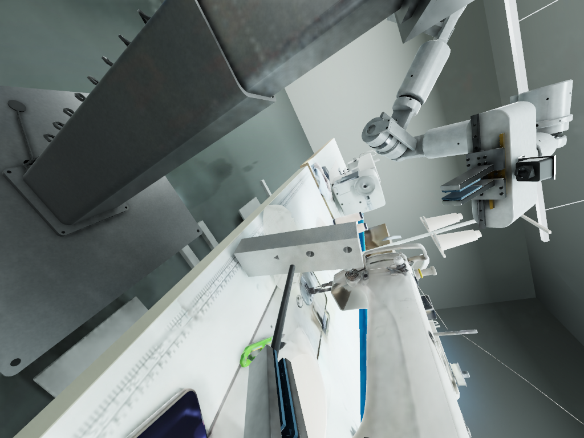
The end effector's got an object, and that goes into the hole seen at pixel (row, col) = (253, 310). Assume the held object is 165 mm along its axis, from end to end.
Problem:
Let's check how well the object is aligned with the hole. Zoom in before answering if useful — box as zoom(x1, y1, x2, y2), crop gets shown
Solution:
zoom(240, 210, 340, 310)
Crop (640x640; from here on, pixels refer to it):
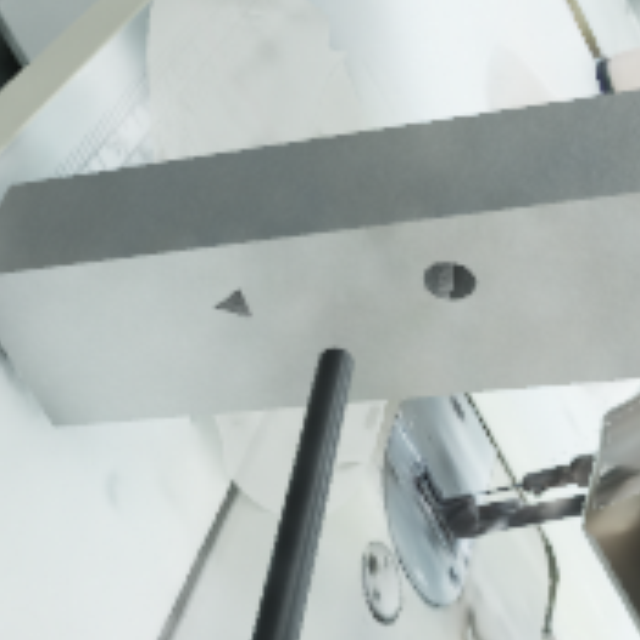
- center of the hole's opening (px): [449, 281]

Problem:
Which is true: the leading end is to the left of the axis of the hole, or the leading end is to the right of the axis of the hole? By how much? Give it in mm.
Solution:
left, 18.9 mm

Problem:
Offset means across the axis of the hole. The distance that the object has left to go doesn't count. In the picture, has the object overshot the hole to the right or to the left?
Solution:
It has overshot to the left.

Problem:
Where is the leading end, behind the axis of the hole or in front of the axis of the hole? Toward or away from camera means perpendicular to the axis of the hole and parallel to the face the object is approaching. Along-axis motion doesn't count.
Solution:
behind

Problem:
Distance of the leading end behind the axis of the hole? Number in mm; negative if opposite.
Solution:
5.7
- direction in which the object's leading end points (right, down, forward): [0.13, -0.38, 0.92]
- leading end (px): [336, 362]

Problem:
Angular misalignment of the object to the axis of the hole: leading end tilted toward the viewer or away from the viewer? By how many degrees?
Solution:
away, 13°

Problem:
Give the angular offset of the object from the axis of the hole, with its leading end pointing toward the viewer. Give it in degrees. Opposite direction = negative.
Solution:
-13
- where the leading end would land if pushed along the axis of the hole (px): [355, 281]
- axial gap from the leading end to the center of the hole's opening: 22.3 mm
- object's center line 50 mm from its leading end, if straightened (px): [281, 590]
